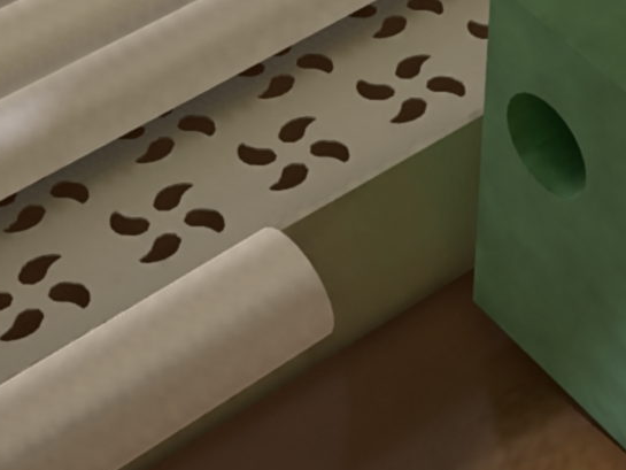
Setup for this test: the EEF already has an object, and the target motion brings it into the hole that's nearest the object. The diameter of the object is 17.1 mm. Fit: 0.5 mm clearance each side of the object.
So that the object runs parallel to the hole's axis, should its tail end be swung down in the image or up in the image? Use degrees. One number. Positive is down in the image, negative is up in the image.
-1

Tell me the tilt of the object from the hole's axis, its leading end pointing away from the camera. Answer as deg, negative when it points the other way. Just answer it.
0

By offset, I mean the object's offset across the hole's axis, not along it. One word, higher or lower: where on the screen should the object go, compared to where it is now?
lower

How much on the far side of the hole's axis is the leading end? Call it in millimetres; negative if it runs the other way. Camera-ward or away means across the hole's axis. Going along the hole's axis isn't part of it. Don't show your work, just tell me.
-5.1

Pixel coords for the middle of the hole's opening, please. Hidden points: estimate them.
(545, 146)

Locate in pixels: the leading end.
(296, 281)

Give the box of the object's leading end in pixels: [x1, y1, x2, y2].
[259, 227, 333, 335]

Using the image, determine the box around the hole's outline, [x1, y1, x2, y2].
[506, 92, 586, 199]

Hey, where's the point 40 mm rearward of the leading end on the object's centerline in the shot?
(43, 437)

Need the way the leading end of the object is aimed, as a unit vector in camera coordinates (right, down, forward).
[0.76, -0.45, 0.47]

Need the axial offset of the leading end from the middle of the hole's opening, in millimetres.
47.4 mm

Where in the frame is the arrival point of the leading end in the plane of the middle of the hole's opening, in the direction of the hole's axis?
(553, 126)
